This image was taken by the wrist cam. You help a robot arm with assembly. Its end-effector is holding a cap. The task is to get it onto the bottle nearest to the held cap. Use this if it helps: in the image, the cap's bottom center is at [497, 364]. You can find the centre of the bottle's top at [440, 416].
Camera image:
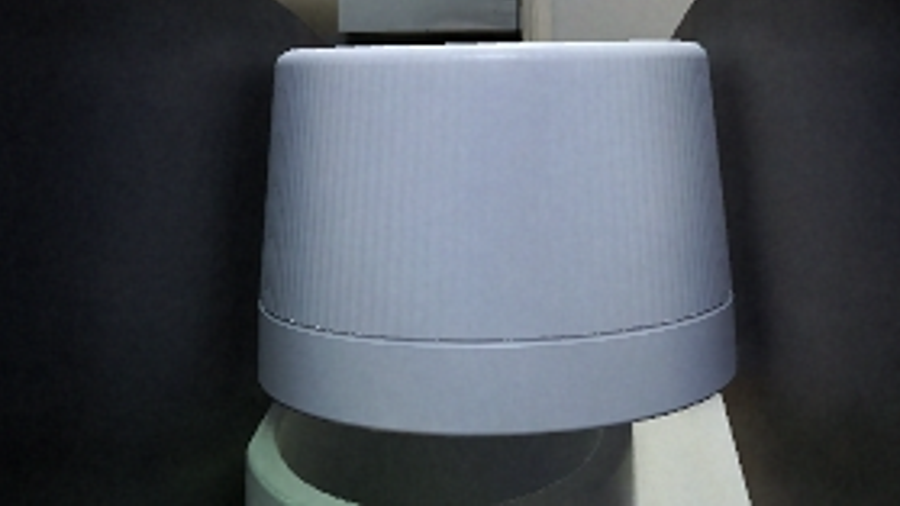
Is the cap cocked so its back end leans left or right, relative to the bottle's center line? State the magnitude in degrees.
0°

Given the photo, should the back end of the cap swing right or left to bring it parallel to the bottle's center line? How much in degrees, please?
0°

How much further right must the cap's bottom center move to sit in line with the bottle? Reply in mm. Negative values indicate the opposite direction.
-3.8

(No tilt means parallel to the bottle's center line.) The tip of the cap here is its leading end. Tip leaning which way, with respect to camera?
Toward the camera.

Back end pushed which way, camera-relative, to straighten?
Toward the camera.
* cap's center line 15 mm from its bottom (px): [492, 128]
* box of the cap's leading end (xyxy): [258, 313, 736, 439]
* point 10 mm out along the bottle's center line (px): [437, 263]
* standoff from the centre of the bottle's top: 3.3 mm
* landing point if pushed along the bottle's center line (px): [498, 415]
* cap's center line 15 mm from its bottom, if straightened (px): [493, 134]
